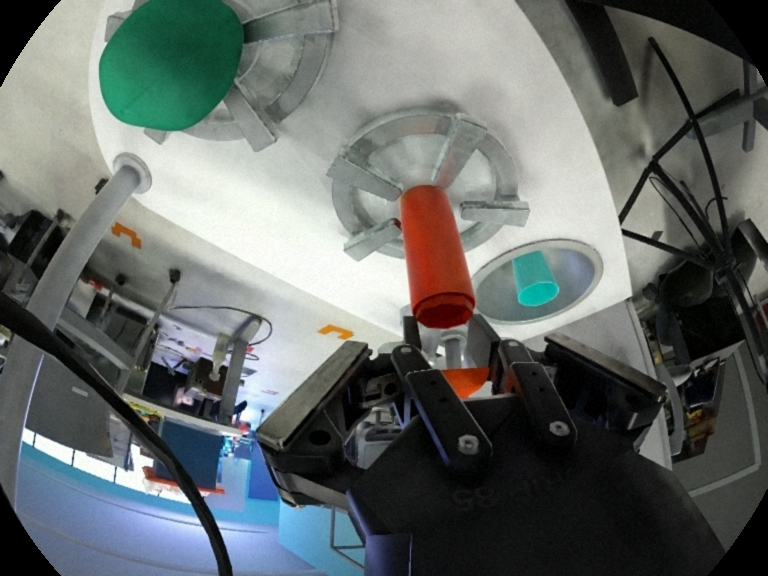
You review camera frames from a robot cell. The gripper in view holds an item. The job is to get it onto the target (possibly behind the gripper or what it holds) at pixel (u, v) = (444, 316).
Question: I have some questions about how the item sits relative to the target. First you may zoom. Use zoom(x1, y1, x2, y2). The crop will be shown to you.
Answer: zoom(400, 260, 530, 390)
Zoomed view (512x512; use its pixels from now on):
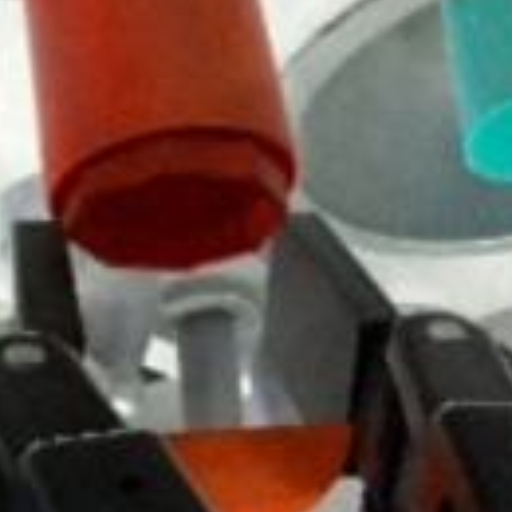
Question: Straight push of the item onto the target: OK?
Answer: Not yet. Swing the item's back end 2 degrees right and 15 degrees to the near side, pivoting on its leading end. Then guide it straight on.
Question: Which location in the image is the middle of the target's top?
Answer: (176, 224)
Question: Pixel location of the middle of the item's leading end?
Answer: (205, 432)
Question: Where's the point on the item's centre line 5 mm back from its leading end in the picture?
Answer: (206, 473)
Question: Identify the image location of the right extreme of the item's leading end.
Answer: (351, 424)
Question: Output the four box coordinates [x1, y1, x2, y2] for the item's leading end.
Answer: [58, 421, 352, 440]
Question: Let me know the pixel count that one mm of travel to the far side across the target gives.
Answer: 3.6
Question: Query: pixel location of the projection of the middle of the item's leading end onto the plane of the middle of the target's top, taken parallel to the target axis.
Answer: (189, 225)
